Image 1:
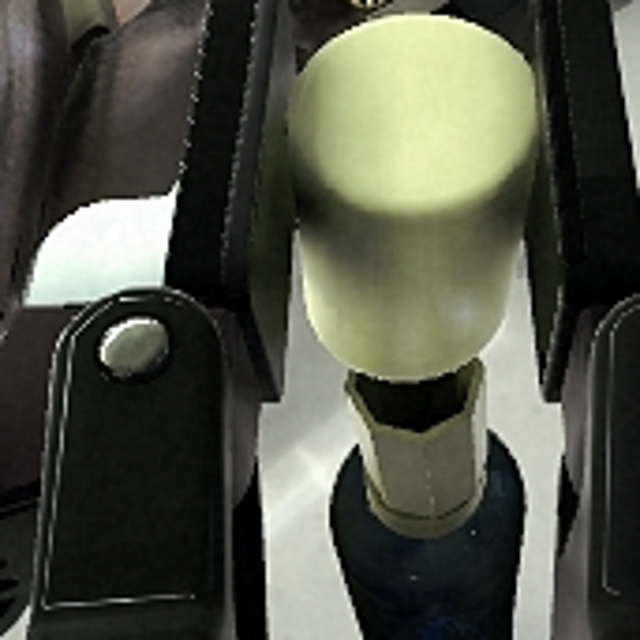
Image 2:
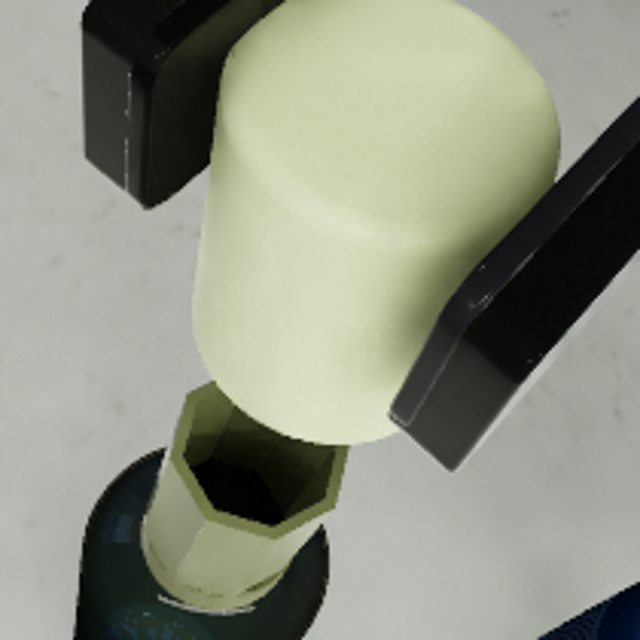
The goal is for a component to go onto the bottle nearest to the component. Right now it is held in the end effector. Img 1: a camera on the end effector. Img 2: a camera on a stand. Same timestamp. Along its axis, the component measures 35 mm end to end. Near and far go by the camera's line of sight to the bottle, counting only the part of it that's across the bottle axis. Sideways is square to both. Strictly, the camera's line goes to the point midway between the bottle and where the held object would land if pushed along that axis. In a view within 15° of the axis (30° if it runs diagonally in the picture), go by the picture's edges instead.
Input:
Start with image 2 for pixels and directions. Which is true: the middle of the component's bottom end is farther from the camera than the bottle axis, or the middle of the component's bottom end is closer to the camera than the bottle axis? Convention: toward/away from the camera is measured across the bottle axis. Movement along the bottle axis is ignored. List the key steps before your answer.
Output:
Image 2: lower end at [324, 328], bottle at [261, 448]
Image 1: lower end at [408, 291], bottle at [415, 377]
Let g be the gap along the axis, d the offset away from image 2's camera, and s the offset to the right in image 2
s ≈ -0.4 mm
In image 2 it looks 12.7 mm out along the axis: 0.36 g + 0.93 d = 12.7
In image 1 it looks 10.3 mm out along the axis: 0.46 g - 0.88 d - 0.11 s = 10.3
Solving: g = 27.8 mm, d = 2.9 mm
Final answer: Farther
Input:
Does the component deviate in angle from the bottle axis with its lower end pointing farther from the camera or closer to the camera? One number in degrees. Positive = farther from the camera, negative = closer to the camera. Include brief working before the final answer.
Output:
Lower end at [324, 328]
30 mm back along its center line: [398, 138]
If it were straight, that would be at [413, 165]
The difference has a component of 16.9 px farther from the camera
At about 10.93 px/mm, that's 16.9 / 10.93 = 1.5 mm
Its tail end leans asin(1.5 / 30) = 3° that way, so its lower end points closer to the camera
Final answer: -3
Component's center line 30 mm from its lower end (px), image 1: [407, 139]
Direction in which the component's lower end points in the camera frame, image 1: [-0.02, 0.52, 0.85]
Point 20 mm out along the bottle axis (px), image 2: [297, 384]
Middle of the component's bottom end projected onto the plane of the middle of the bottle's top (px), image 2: [269, 427]
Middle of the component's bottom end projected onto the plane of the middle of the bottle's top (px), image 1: [422, 393]
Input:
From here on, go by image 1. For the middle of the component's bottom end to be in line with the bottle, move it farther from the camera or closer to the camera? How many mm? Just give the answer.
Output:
Farther, 2.7 mm
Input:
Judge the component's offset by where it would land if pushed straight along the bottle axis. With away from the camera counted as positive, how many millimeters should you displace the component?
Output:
2.7 mm
